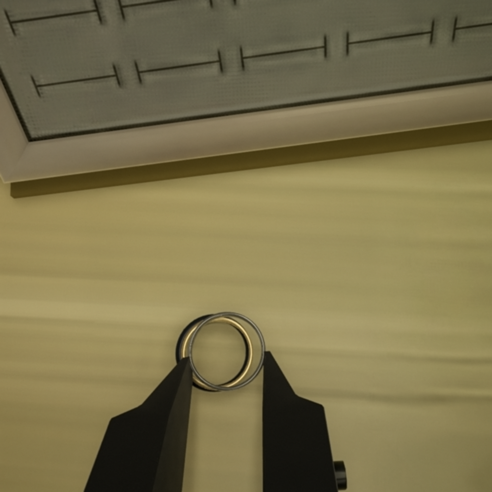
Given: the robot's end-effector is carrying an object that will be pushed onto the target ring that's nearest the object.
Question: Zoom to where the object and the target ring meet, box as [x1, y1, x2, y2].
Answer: [130, 260, 330, 460]
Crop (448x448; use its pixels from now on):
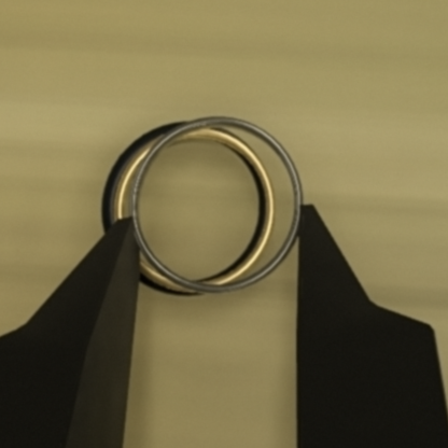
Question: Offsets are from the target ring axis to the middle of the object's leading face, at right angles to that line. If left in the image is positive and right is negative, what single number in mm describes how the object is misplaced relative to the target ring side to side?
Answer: -4.3 mm
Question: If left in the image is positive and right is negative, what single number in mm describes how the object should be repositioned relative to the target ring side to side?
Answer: +4.3 mm
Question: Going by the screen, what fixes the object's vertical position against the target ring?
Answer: Bring it higher
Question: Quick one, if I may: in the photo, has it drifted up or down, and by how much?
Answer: Down, 1.0 mm
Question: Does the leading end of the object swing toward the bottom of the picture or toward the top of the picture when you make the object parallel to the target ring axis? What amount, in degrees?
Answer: Up, 1°
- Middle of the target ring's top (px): (194, 207)
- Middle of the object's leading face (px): (217, 205)
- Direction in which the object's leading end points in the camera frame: [0.07, 0.31, 0.95]
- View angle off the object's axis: 9°
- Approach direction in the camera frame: [0.06, 0.29, 0.96]
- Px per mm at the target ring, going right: 7.6
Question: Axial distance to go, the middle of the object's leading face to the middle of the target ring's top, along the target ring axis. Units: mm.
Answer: Can't tell exactly from nearly end-on: roughly 0 to 16 mm. A side view would settle it.
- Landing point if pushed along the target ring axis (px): (226, 215)
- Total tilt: 1°
